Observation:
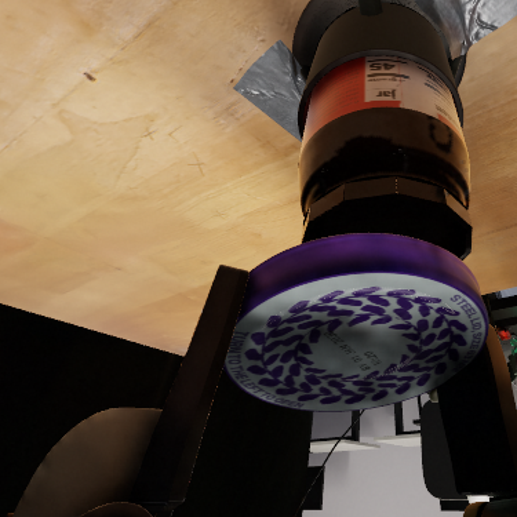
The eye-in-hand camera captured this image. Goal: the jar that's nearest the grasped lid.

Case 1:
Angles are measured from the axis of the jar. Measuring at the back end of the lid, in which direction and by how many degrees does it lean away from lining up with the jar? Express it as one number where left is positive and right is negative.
-6°
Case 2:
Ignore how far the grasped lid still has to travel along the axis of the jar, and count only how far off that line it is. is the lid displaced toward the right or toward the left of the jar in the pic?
toward the left
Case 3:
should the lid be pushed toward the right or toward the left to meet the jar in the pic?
toward the right
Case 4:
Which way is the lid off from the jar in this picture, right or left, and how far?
Left, 9.3 mm
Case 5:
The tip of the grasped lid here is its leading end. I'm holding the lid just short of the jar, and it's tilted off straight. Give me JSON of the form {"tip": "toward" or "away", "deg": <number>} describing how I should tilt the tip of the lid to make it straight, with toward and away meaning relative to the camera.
{"tip": "toward", "deg": 11}
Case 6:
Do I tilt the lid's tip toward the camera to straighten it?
Yes.
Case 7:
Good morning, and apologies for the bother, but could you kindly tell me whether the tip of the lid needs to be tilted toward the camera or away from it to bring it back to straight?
Toward
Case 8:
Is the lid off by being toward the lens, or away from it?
Toward the lens, 10.6 mm.
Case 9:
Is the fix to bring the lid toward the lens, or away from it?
Away from the lens, 10.6 mm.
